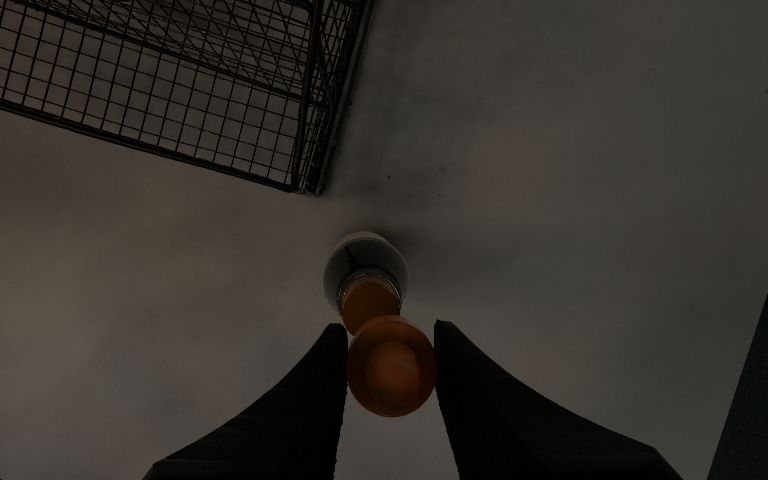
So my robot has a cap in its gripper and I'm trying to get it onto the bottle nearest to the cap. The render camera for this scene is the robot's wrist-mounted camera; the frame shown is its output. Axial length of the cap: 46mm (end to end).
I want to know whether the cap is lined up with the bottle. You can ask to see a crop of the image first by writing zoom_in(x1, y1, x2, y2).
zoom_in(210, 140, 550, 480)
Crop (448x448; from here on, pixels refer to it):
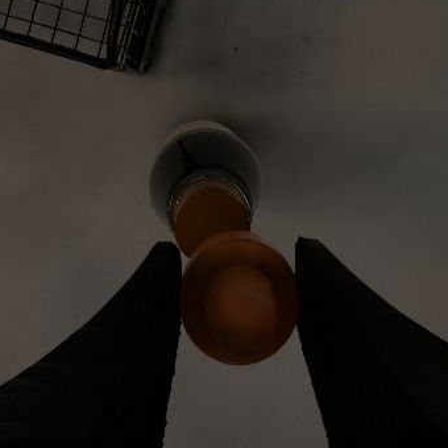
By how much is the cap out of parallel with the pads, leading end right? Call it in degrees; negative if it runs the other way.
0
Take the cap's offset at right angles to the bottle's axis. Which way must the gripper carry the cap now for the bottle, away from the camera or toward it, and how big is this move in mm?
Toward the camera, 11.4 mm.
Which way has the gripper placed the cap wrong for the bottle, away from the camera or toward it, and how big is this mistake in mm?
Away from the camera, 11.4 mm.
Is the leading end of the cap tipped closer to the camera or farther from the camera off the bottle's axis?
Farther
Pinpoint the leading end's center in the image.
(236, 286)
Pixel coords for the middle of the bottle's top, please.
(212, 228)
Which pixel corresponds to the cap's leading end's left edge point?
(182, 298)
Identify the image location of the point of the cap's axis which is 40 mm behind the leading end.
(244, 324)
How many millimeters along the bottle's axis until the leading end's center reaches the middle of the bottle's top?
20.9 mm
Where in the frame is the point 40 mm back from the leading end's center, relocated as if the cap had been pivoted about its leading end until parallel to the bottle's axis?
(257, 374)
